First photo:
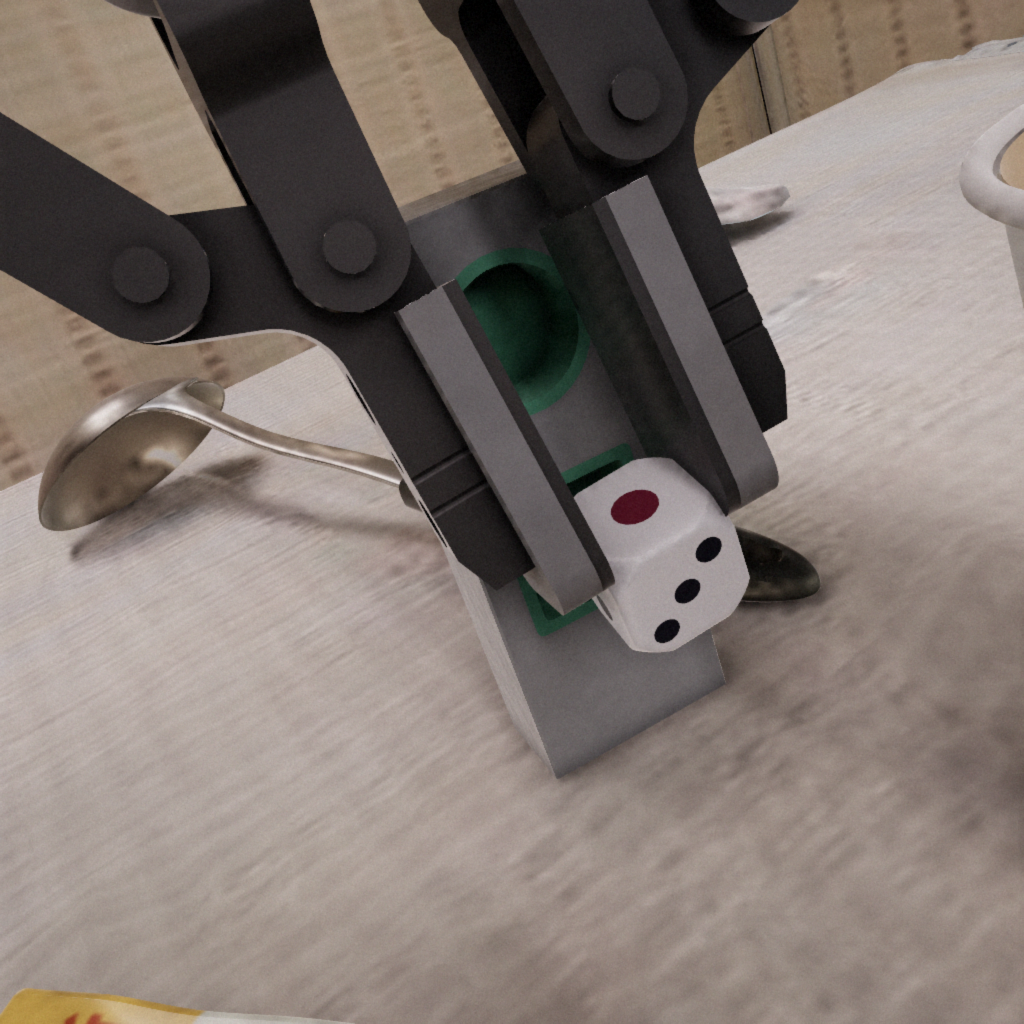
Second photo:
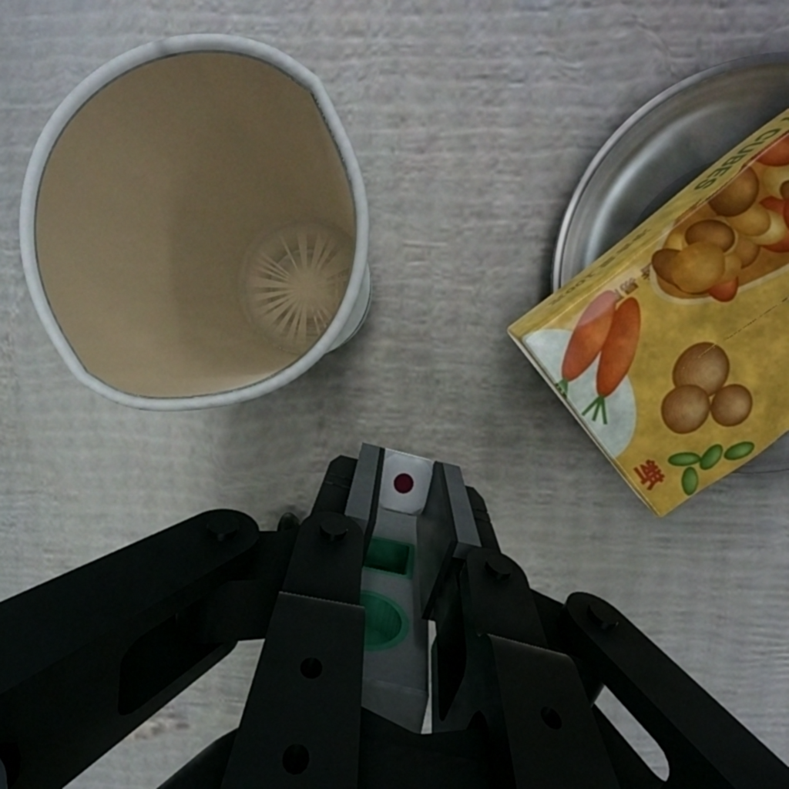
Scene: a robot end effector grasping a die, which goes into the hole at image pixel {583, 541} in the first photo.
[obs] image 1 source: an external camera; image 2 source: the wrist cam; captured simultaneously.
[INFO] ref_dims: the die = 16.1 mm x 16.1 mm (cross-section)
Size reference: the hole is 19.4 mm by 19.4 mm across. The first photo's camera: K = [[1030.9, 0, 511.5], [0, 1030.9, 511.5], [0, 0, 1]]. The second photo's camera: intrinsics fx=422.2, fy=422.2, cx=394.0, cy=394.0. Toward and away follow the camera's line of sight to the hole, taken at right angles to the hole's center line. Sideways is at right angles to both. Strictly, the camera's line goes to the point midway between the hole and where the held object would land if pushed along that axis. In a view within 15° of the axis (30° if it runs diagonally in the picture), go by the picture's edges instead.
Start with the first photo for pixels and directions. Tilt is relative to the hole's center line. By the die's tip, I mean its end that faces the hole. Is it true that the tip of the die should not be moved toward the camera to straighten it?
Yes
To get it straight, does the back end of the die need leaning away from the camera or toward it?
Toward the camera
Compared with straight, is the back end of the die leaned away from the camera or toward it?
Away from the camera
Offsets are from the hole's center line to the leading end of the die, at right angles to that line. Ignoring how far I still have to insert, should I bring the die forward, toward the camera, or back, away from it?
I should bring it back.
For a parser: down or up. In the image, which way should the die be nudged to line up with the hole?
down
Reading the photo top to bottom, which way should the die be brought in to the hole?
Toward the bottom
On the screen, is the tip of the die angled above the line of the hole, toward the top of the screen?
Yes
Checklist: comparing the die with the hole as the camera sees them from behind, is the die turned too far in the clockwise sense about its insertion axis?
No
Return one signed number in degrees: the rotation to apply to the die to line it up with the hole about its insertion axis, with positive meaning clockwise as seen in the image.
8
